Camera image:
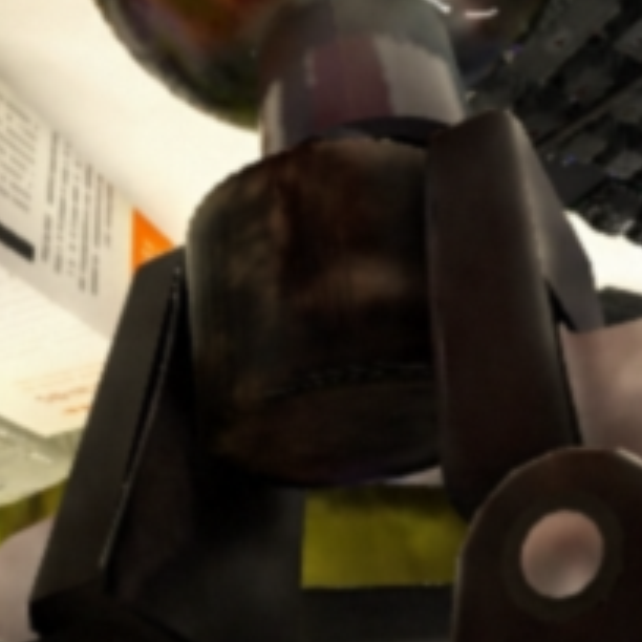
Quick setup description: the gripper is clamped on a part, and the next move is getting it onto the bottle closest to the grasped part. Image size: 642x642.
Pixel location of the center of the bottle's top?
(376, 190)
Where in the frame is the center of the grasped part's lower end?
(335, 231)
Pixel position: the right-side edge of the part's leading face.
(480, 208)
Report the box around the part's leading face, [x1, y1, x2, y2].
[185, 136, 479, 304]
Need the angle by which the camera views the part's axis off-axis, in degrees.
56.5 degrees
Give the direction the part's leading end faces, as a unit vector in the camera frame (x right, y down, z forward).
[-0.17, -0.86, 0.48]
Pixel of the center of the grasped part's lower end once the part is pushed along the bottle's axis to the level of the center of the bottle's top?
(328, 179)
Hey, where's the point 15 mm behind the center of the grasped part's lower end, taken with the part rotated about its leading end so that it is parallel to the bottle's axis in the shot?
(357, 380)
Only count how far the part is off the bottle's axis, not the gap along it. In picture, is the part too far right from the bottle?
No
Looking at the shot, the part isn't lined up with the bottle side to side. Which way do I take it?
Right
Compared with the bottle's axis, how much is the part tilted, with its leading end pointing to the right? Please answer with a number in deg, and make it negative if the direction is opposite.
-0.1
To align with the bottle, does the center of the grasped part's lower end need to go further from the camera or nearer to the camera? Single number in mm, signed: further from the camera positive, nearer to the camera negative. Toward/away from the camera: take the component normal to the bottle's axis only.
3
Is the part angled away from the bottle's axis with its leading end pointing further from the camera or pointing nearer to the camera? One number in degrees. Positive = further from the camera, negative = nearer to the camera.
0.9
